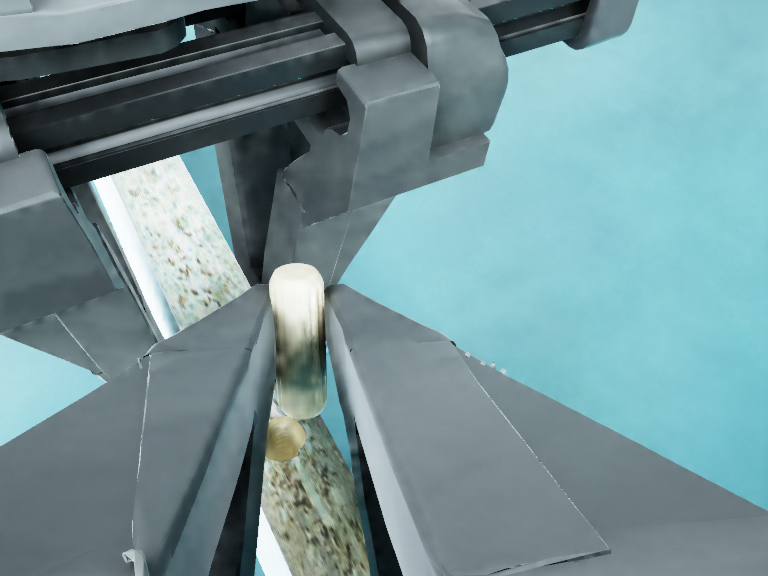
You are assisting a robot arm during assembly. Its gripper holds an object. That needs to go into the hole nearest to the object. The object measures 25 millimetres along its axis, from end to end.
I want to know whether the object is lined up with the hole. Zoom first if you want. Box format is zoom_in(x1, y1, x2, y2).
zoom_in(140, 240, 450, 550)
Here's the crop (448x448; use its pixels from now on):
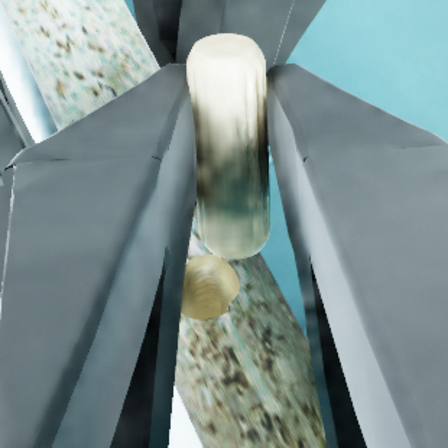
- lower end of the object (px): (235, 244)
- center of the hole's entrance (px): (205, 286)
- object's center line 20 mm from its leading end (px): (227, 85)
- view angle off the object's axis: 53.4 deg
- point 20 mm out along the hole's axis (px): (197, 197)
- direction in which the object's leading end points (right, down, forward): [-0.01, 0.89, 0.46]
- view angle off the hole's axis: 26.5 deg
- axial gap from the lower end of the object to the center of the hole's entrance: 8.7 mm
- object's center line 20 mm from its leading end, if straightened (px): (231, 144)
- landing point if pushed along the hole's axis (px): (237, 280)
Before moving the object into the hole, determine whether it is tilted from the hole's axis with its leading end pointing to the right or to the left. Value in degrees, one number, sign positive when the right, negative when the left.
0.0
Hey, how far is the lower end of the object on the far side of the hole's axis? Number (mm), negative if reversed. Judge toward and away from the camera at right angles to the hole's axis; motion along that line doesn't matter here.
0.5
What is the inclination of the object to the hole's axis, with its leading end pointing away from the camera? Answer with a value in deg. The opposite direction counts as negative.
-24.9
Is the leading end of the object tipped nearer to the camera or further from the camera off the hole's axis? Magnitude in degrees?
nearer, 24.9 deg
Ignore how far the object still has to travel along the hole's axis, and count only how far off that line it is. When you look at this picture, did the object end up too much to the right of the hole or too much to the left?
right
